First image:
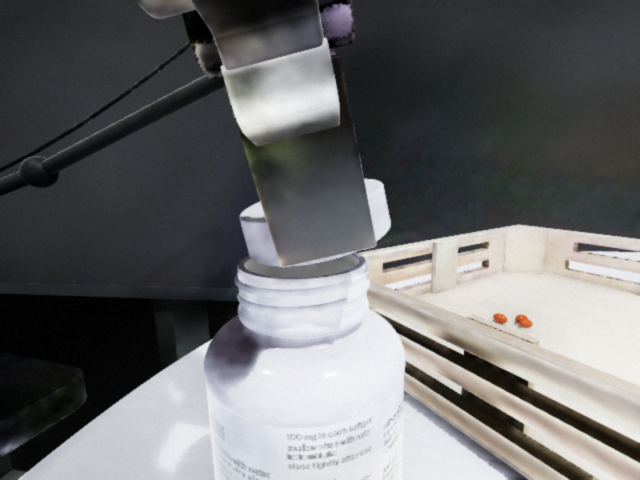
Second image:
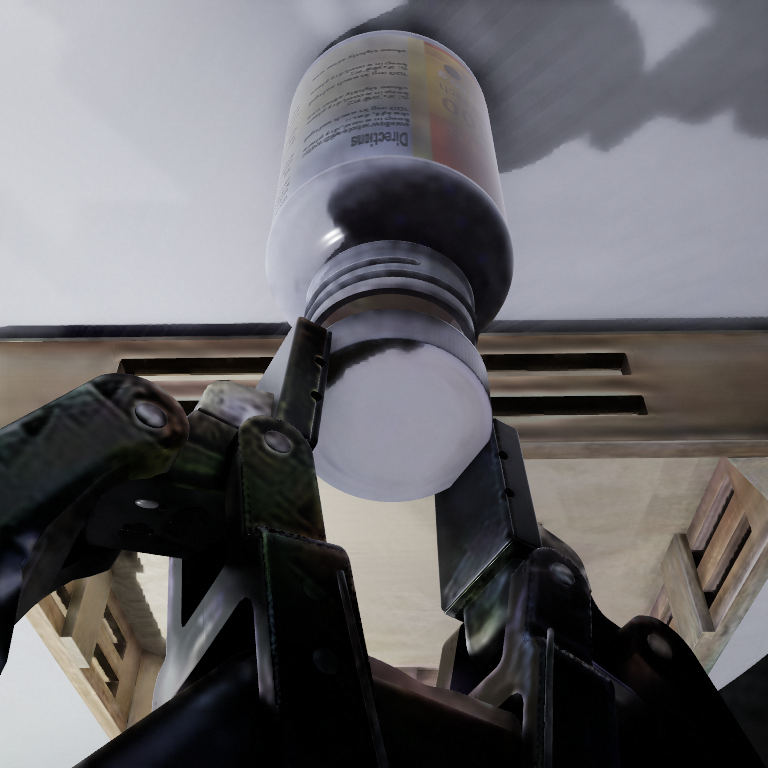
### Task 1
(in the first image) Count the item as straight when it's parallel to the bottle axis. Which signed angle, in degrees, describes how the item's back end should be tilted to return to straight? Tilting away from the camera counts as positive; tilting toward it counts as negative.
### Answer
+7°

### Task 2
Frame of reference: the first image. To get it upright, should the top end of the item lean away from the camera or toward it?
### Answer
away

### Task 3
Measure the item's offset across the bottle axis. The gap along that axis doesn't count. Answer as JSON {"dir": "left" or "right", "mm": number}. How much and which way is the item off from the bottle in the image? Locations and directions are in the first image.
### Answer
{"dir": "right", "mm": 5}

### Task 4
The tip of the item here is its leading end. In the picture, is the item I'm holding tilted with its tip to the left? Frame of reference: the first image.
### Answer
No

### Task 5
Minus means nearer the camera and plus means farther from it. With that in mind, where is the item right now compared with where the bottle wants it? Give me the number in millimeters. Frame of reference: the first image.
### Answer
+3 mm

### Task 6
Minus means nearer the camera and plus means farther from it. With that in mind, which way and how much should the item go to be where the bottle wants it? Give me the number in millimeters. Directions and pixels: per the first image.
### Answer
-3 mm
